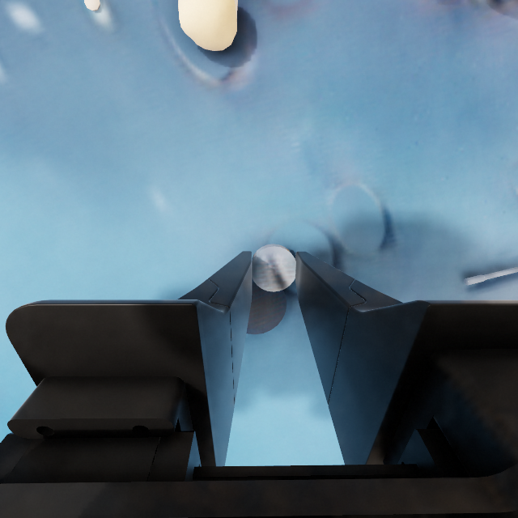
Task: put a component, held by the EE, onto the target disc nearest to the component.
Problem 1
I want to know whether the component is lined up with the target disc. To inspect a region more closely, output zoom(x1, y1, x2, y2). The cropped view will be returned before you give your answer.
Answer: zoom(200, 90, 480, 370)
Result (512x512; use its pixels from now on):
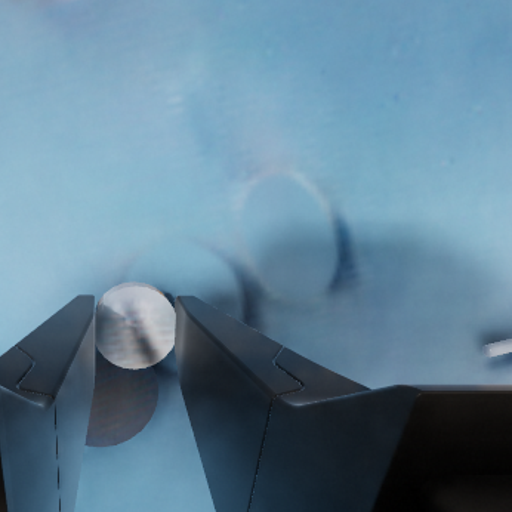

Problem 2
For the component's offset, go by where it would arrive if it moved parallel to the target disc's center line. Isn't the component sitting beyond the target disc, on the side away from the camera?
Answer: No

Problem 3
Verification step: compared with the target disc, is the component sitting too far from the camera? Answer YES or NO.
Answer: NO

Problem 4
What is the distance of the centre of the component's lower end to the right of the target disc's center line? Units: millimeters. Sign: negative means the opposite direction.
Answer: 11.2

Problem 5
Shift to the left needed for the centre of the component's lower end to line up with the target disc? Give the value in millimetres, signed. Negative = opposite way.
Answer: 11.2

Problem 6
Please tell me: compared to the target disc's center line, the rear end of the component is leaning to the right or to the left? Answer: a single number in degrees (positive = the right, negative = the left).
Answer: -1

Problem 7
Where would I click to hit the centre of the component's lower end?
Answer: [133, 322]

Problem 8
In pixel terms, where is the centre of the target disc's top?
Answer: [100, 392]

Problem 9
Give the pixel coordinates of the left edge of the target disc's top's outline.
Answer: [42, 403]

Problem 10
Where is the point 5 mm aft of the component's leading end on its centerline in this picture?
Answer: [134, 327]

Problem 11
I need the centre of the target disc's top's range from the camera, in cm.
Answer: 12.3 cm

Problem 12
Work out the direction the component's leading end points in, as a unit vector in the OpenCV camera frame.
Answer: [-0.02, -0.23, 0.97]

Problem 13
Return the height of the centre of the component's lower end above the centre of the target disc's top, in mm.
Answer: 2.1 mm

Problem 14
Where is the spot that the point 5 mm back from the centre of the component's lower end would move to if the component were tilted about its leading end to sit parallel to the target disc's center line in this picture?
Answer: [135, 326]

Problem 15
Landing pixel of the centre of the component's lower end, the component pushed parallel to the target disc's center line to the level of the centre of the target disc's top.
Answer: [132, 320]
